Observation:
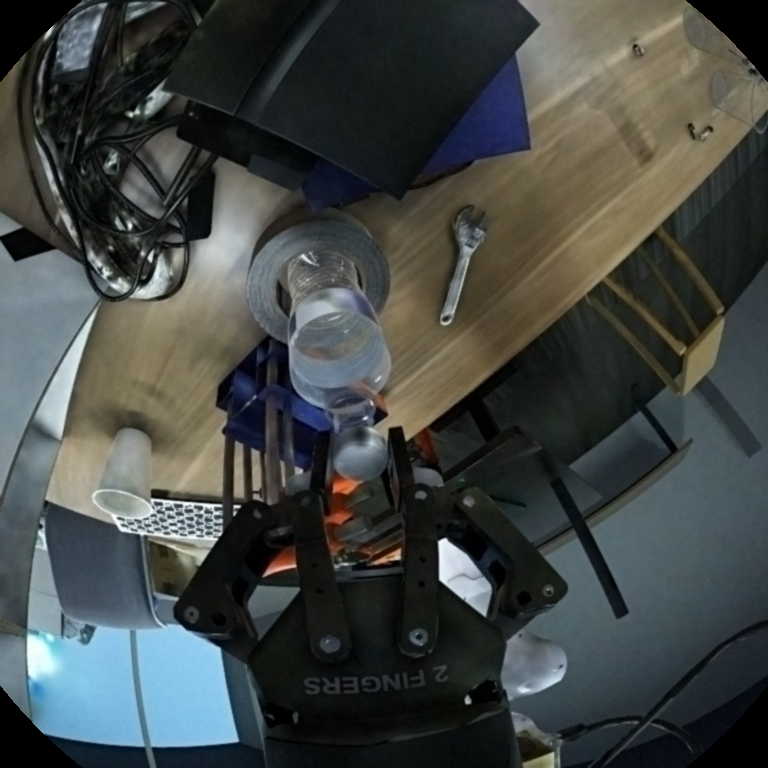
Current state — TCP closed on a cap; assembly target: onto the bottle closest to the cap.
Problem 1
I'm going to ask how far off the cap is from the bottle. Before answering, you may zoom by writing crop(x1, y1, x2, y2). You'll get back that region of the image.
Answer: crop(290, 390, 390, 490)
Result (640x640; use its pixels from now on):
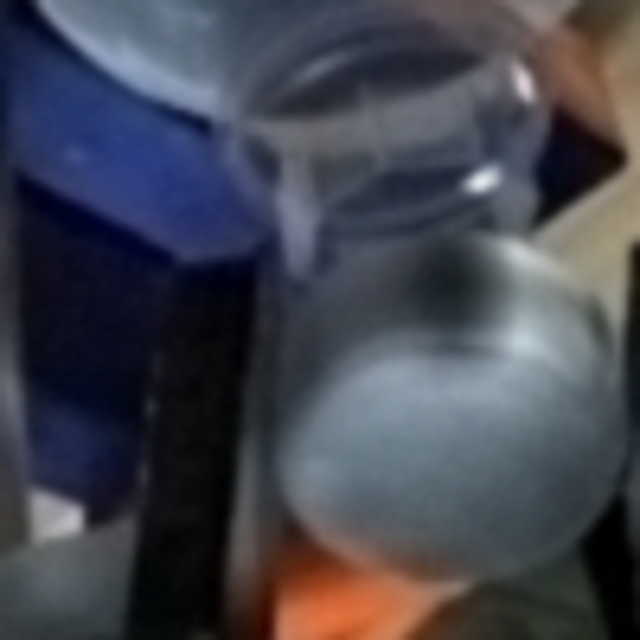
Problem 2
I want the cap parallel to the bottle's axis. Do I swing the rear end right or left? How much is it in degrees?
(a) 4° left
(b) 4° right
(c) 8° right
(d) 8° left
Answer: c
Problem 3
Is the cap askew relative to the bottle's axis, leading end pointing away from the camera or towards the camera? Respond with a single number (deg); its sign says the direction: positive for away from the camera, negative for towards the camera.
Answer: +16
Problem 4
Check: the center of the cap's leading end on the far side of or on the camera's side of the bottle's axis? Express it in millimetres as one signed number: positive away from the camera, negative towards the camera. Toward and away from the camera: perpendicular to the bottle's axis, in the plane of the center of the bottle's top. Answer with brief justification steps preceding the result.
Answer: Leading end at [447, 366], bottle at [416, 237]
Gap along the axis ≈ 15.5 mm
Pushed straight on, it lands at [407, 213]
Its miss has a component of 25.4 px towards the camera
Scale that way ≈ 7.28 px/mm
Offset = 25.4 / 7.28 = 3.5 mm
=> -3.5
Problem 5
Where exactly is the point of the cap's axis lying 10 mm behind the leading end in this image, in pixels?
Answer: [451, 454]
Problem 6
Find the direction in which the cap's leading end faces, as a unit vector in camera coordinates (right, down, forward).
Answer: [-0.09, -0.51, 0.86]
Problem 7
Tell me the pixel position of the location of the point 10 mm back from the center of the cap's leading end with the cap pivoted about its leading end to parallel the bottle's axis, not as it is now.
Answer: [475, 473]
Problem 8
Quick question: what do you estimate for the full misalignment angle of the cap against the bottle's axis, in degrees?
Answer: 18
